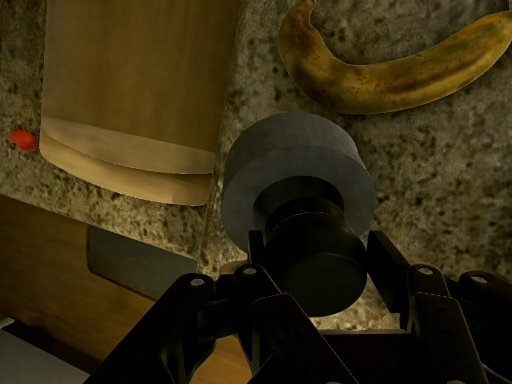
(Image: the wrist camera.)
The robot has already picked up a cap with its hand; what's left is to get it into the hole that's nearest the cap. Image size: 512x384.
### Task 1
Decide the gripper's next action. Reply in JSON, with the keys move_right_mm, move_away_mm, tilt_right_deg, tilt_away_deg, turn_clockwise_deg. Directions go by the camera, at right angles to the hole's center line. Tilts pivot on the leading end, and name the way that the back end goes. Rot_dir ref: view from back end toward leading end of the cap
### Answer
{"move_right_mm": -2.5, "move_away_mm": 0.4, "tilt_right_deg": -1, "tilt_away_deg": 6, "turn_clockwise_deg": 0}
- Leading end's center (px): (305, 232)
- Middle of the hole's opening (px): (297, 214)
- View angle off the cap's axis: 38 degrees
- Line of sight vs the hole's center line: 41 degrees
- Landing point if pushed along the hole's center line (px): (301, 212)
